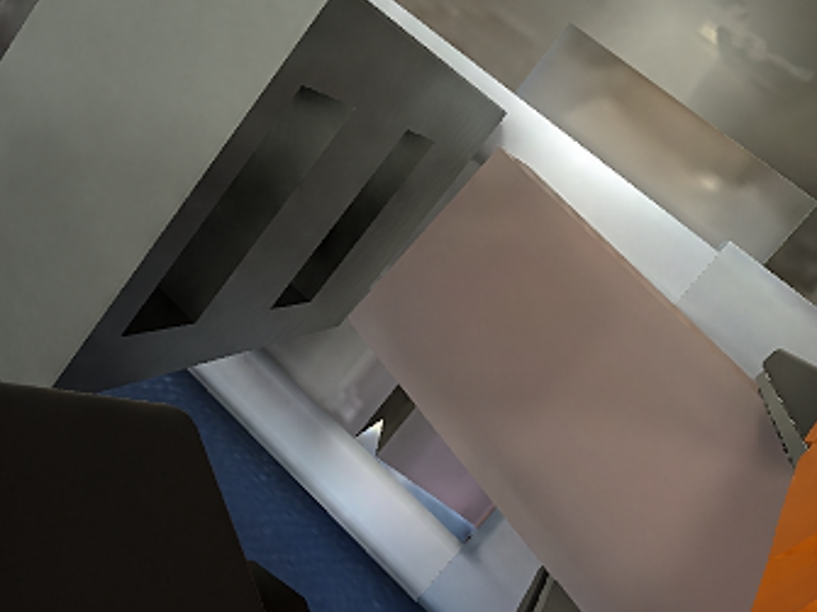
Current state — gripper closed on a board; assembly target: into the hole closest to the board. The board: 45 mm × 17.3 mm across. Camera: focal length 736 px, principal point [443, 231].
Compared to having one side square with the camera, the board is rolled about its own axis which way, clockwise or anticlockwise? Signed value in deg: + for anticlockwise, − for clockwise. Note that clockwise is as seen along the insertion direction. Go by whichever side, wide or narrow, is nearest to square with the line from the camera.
+14
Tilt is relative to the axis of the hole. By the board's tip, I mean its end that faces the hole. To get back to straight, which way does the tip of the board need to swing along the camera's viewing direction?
Toward the camera
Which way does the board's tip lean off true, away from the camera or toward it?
Away
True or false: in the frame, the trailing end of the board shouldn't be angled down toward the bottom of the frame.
True
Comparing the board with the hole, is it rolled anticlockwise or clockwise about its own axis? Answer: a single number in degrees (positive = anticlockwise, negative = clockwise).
+1
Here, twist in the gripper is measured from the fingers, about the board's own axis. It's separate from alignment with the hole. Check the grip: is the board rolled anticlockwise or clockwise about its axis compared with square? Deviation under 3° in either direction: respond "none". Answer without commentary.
none
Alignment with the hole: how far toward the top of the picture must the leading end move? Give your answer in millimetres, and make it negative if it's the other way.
-9
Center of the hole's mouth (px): [354, 222]
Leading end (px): [439, 240]
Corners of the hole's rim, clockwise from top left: [407, 129], [435, 141], [310, 302], [269, 309]
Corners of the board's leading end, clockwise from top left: [499, 146], [529, 166], [389, 319], [346, 317]
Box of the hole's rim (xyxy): [269, 129, 435, 309]
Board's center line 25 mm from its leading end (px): [522, 330]
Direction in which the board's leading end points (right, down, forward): [-0.62, -0.67, 0.40]
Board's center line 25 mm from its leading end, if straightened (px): [534, 323]
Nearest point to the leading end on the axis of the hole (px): [411, 274]
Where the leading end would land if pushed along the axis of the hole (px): [381, 189]
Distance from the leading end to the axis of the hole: 9 mm
